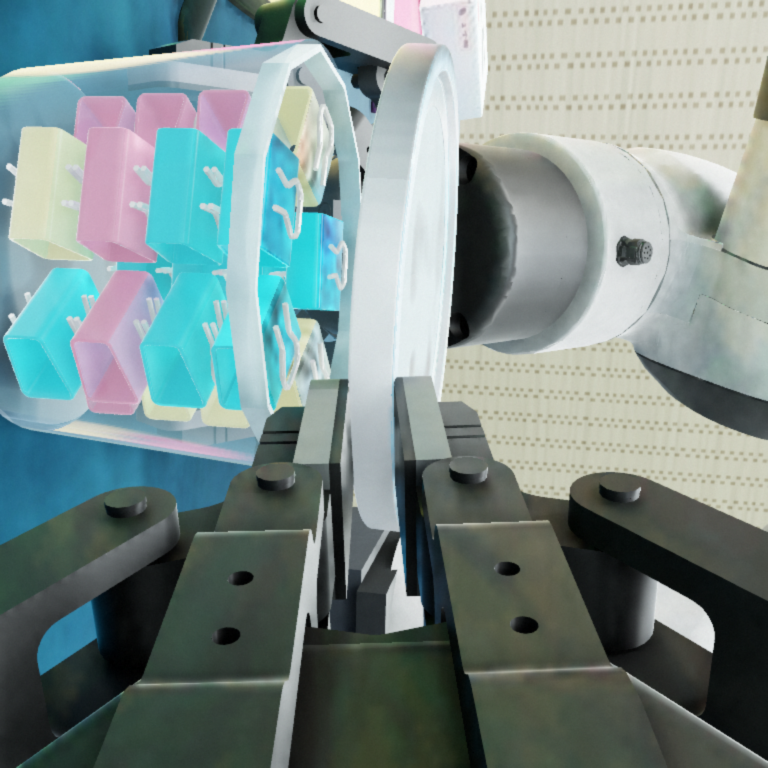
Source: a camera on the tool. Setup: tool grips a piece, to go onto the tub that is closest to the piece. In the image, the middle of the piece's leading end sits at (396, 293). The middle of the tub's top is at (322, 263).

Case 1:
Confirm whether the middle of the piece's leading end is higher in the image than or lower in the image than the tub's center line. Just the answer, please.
lower
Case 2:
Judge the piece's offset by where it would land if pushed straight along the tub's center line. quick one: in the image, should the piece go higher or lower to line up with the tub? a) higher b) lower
a
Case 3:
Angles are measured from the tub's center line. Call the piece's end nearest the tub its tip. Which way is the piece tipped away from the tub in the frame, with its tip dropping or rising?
rising
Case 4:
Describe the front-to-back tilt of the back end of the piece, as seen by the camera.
Leaning away from the camera
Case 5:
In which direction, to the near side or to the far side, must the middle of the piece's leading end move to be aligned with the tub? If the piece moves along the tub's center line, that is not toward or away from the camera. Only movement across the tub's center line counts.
far side
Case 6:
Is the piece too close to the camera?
Yes.
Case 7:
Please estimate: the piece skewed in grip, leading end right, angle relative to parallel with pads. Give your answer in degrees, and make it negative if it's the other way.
-78.4
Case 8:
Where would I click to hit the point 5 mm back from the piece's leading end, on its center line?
(418, 294)
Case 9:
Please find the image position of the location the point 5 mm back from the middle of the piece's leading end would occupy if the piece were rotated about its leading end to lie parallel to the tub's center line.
(418, 293)
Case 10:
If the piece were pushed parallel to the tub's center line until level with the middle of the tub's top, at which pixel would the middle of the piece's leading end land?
(313, 289)
